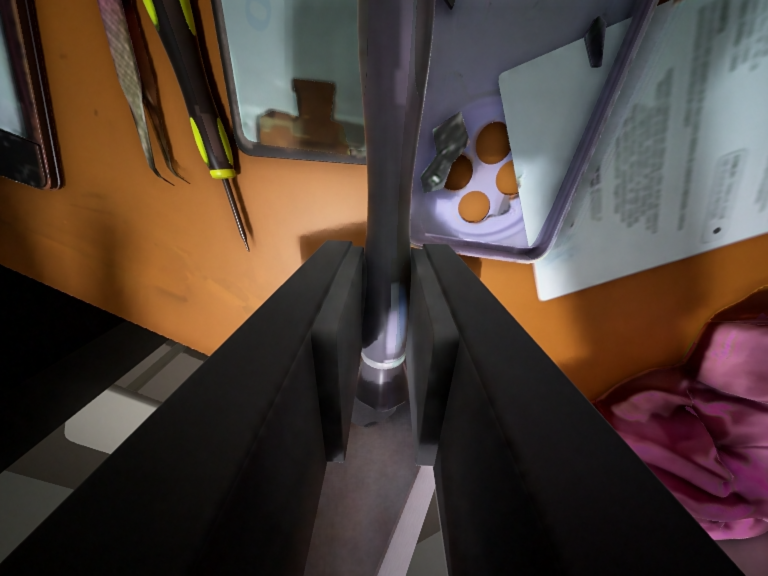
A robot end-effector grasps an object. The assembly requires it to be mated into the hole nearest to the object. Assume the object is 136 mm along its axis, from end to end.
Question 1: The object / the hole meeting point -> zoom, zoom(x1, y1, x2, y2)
zoom(260, 160, 570, 470)
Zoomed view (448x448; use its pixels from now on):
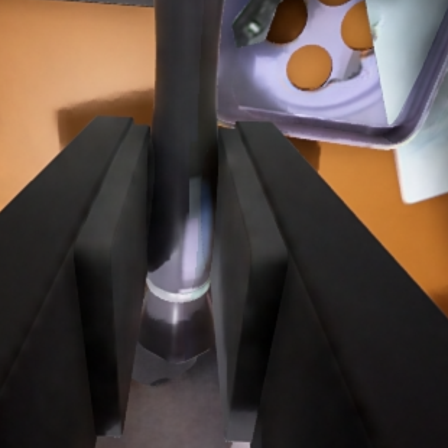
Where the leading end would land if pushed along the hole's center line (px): [177, 341]
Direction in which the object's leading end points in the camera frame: [-0.03, 0.90, 0.44]

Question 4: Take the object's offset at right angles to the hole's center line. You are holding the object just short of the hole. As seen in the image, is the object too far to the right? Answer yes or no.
Yes

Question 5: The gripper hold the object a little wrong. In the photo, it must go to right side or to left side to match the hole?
Left side
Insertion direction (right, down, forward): [0.05, 0.89, 0.44]
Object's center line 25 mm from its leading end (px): [180, 237]
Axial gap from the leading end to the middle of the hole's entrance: 3.1 mm
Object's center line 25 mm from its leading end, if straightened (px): [169, 237]
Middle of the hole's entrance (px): [156, 344]
